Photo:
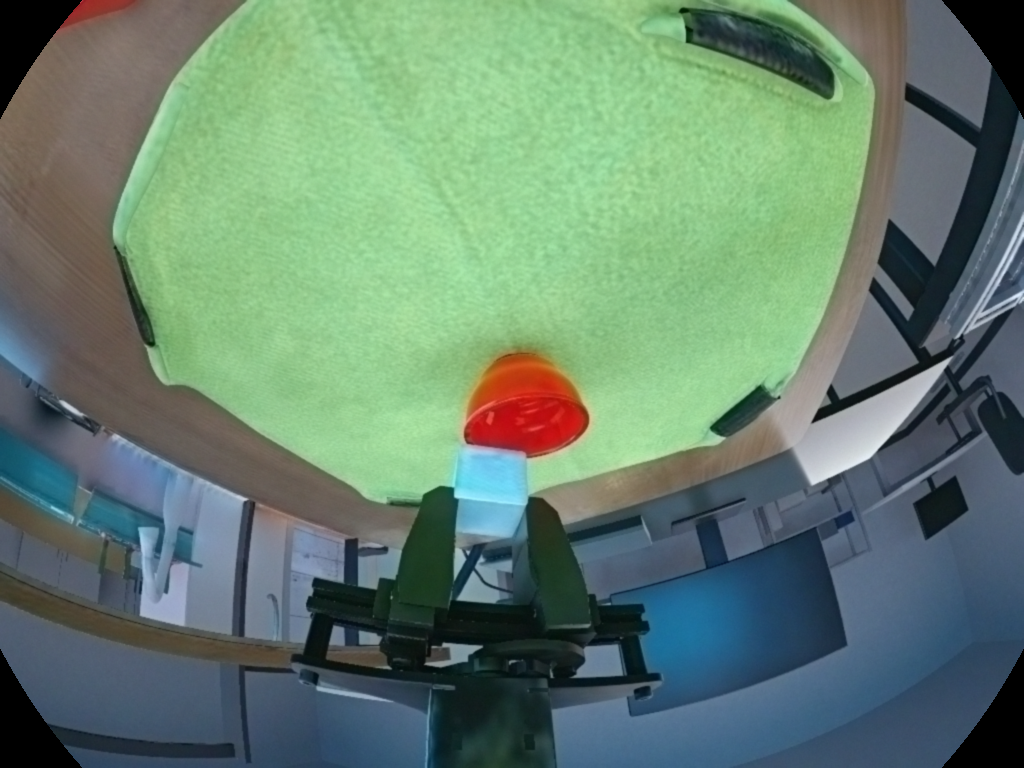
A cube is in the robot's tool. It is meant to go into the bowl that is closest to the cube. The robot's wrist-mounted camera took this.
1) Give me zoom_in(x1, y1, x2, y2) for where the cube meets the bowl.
zoom_in(320, 250, 670, 600)
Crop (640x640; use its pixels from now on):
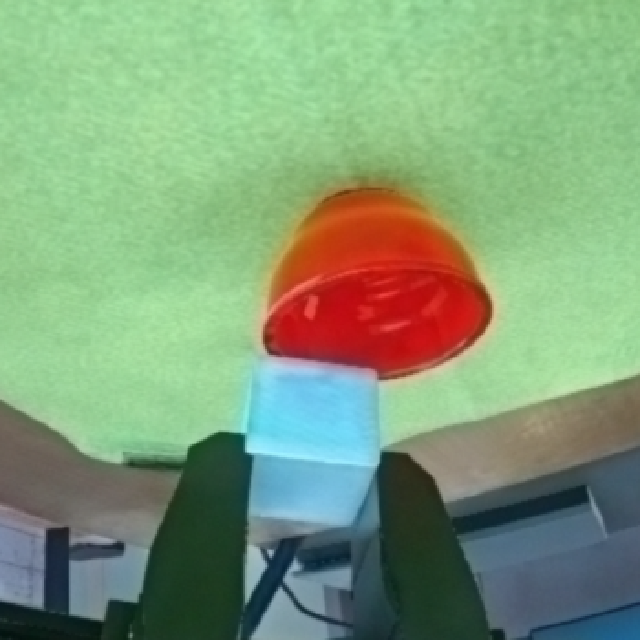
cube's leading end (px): [307, 395]
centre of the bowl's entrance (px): [379, 333]
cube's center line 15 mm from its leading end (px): [304, 455]
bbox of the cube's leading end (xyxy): [242, 350, 377, 433]
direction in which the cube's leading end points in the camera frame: [-0.01, -0.64, 0.77]

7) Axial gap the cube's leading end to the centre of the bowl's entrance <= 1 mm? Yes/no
no
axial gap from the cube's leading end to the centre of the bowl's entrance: 8.6 mm
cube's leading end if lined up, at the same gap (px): [385, 370]
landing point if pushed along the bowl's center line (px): [303, 358]

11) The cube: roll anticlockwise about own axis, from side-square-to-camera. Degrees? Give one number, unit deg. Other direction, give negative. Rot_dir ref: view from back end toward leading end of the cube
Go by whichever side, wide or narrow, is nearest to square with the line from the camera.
-8

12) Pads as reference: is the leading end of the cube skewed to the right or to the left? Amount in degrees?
0°

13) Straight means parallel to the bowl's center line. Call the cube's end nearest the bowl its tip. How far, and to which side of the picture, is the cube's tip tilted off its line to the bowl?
5° to the right

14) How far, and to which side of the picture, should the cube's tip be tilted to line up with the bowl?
5° to the left

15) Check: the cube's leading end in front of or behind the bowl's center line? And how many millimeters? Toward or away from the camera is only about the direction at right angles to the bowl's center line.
7.1 mm behind

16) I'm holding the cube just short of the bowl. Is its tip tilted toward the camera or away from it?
Away from the camera.
